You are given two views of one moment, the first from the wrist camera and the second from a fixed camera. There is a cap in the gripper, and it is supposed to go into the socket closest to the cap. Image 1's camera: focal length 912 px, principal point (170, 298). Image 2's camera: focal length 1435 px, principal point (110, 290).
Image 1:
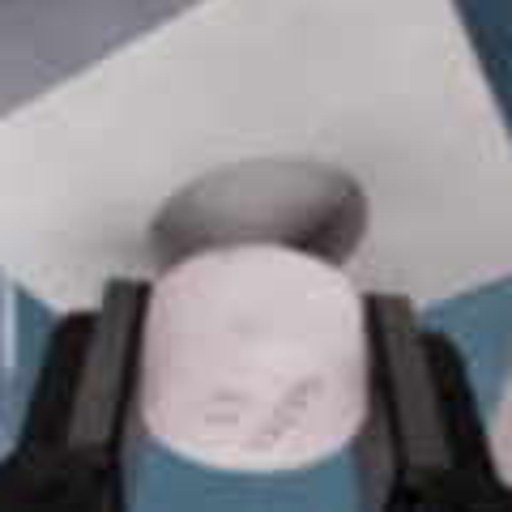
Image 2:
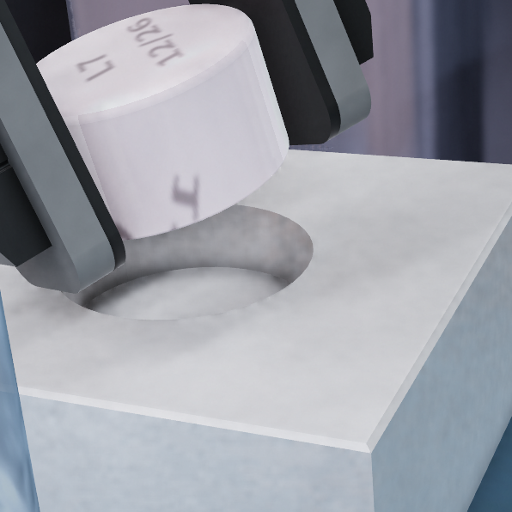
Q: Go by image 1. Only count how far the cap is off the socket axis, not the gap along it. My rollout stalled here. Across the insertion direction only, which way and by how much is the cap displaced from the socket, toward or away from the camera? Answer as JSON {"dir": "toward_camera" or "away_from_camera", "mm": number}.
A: {"dir": "away_from_camera", "mm": 3}
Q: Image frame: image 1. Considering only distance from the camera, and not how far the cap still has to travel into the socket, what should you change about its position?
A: Move it closer to the camera
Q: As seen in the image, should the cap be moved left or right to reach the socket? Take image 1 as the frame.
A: Right
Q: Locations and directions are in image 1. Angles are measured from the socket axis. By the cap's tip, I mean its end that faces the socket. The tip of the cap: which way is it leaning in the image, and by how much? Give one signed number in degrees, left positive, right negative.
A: -9°
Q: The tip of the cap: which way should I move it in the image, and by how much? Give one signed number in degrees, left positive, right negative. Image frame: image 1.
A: 9°
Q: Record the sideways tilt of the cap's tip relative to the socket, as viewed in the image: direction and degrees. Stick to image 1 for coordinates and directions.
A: Right, 9°
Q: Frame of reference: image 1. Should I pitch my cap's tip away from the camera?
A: No.
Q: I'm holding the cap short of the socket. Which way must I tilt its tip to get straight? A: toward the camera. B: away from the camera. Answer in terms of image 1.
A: A
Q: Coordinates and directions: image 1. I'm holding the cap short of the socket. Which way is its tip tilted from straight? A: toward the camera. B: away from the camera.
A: B
